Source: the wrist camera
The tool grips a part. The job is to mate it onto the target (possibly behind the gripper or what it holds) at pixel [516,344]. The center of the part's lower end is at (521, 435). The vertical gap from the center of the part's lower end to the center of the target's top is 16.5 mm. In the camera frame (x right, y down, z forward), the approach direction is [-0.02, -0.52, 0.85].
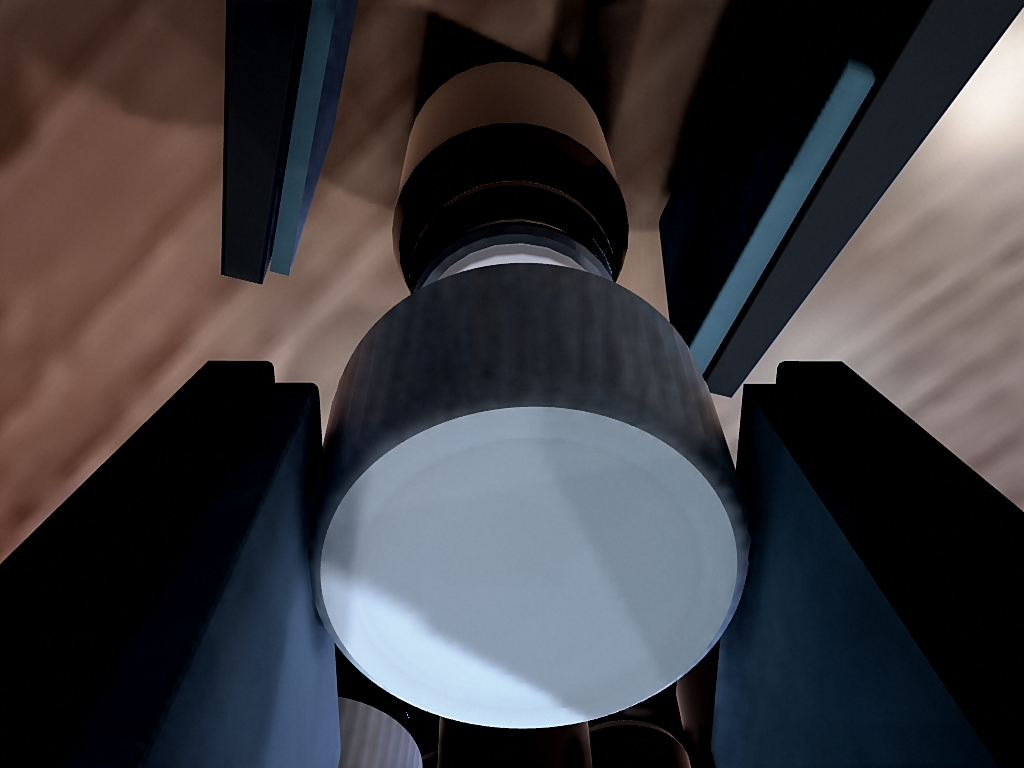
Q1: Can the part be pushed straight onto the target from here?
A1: Yes. It's lined up and straight, so guide it straight on.
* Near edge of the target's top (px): (511, 253)
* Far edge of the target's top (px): (520, 426)
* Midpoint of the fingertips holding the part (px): (524, 577)
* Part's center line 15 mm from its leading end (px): (528, 572)
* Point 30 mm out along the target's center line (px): (528, 580)
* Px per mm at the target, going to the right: 11.5
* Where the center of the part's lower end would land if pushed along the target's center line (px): (515, 327)
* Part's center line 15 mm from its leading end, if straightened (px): (528, 576)
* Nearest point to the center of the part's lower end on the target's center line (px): (521, 453)
